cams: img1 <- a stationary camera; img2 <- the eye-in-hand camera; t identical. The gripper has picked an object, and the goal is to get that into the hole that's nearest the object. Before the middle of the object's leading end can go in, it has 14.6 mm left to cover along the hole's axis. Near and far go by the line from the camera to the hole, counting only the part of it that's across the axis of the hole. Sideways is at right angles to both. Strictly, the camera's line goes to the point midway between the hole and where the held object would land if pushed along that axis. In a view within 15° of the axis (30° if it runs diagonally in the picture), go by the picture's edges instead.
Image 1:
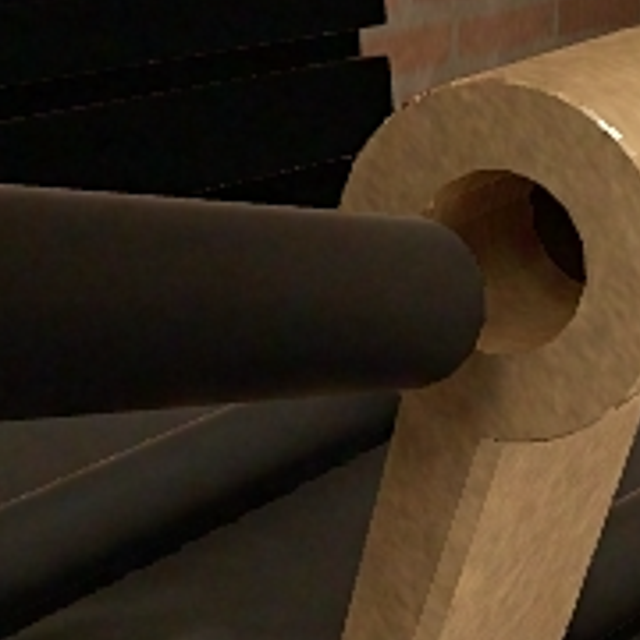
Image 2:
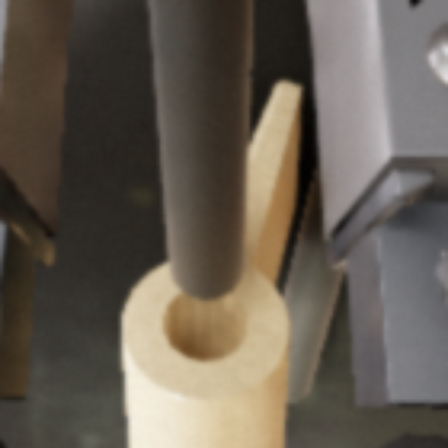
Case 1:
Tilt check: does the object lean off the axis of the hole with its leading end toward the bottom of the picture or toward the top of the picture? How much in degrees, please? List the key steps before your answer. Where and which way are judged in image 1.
Leading end at (418, 302)
50 mm back along its center line: (58, 302)
If it were straight, that would be at (44, 484)
The difference has a component of 156.7 px toward the top of the picture
At about 17.02 px/mm, that's 156.7 / 17.02 = 9.2 mm
Its tail end leans asin(9.2 / 50) = 11° that way, so its leading end points toward the bottom of the picture
Answer: Down, 11°
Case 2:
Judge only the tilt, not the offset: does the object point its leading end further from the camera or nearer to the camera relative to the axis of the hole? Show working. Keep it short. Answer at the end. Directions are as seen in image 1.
Leading end at (418, 302)
50 mm back along its center line: (58, 302)
If it were straight, that would be at (44, 484)
The difference has a component of 76.8 px nearer to the camera
At about 14.07 px/mm, that's 76.8 / 14.07 = 5.5 mm
Its tail end leans asin(5.5 / 50) = 6° that way, so its leading end points further from the camera
Answer: Further
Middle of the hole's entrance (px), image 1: (497, 262)
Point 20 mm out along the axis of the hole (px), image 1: (389, 315)
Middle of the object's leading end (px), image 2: (206, 268)
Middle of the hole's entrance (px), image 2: (205, 322)
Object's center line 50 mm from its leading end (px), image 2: (203, 103)
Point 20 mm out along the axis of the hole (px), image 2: (205, 249)
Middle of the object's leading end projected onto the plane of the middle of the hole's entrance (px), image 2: (207, 321)
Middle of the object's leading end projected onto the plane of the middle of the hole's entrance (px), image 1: (495, 265)
